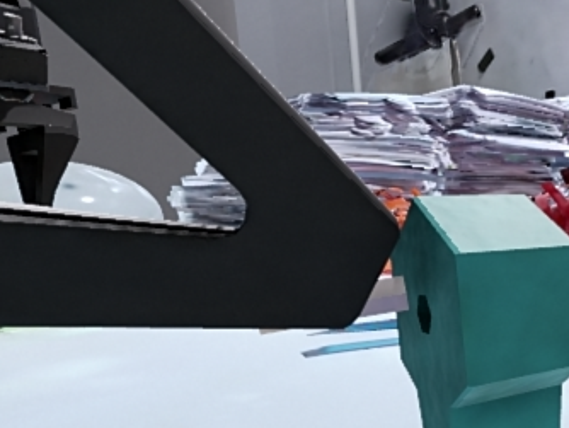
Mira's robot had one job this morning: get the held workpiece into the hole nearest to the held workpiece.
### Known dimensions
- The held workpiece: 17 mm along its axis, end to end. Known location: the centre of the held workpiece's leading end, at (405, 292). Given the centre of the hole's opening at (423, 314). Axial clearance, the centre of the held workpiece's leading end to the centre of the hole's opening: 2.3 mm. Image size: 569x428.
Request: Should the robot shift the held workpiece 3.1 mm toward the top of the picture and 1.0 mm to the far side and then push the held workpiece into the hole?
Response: No. That move goes the wrong way. Tilt the held workpiece's tail end 3° toward the top of the picture and 14° to the near side, pivoting on its leading end. Move the held workpiece 3.1 mm toward the bottom of the picture and 1.0 mm to the far side. Then guide it straight in.

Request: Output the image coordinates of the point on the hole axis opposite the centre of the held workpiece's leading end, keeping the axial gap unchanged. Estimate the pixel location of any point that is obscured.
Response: (406, 316)

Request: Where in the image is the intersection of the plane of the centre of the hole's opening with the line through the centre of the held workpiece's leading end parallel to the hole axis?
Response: (423, 290)
